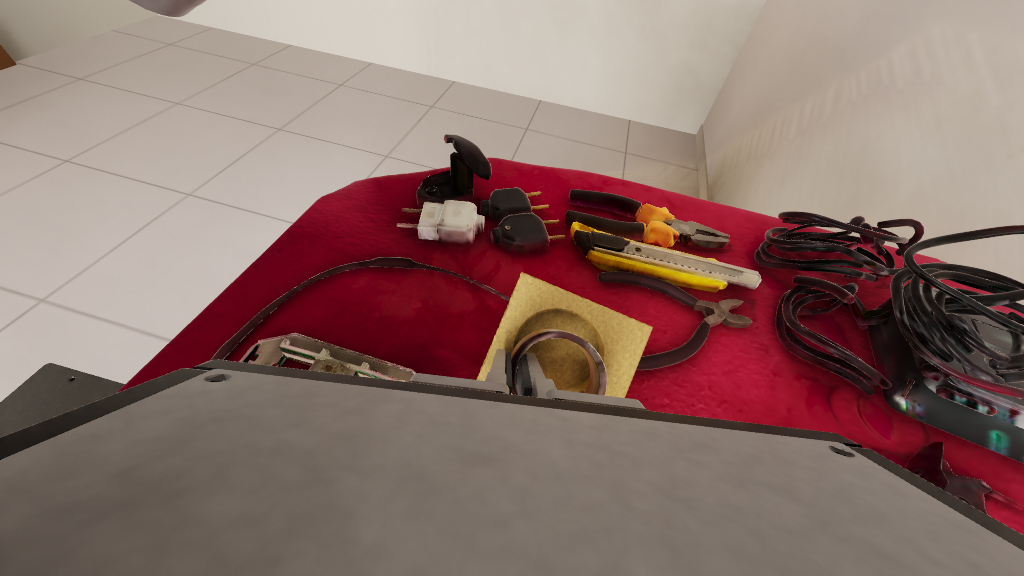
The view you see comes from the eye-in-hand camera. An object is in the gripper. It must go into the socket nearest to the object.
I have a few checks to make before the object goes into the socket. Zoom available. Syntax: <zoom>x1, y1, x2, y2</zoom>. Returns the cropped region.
<zoom>450, 240, 690, 480</zoom>
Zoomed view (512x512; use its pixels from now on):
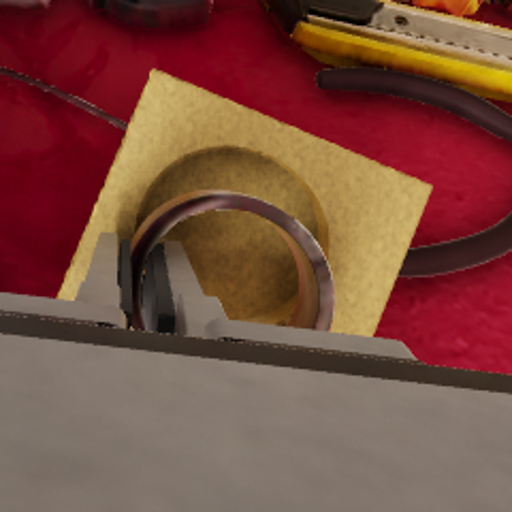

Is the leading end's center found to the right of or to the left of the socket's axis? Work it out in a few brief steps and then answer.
Leading end at [219, 280], socket at [232, 238]
Gap along the axis ≈ 3.1 mm
Pushed straight in, it lands at [217, 277]
Its miss has a component of 14.8 px to the left
Scale that way ≈ 4.23 px/mm
Offset = 14.8 / 4.23 = 3.5 mm
=> left

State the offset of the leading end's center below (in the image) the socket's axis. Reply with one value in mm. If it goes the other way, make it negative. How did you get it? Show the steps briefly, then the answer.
Leading end at [219, 280], socket at [232, 238]
Gap along the axis ≈ 3.1 mm
Pushed straight in, it lands at [217, 277]
Its miss has a component of 39.3 px toward the bottom of the picture
Scale that way ≈ 4.27 px/mm
Offset = 39.3 / 4.27 = 9.2 mm
=> 9.2

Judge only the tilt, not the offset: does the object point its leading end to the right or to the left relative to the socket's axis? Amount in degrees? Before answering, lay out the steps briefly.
Leading end at [219, 280]
10 mm back along its center line: [225, 288]
If it were straight, that would be at [225, 288]
The difference has a component of 0.3 px to the right
At about 4.55 px/mm, that's 0.3 / 4.55 = 0.1 mm
Its tail end leans asin(0.1 / 10) = 1° that way, so its leading end points to the left
=> 1° left
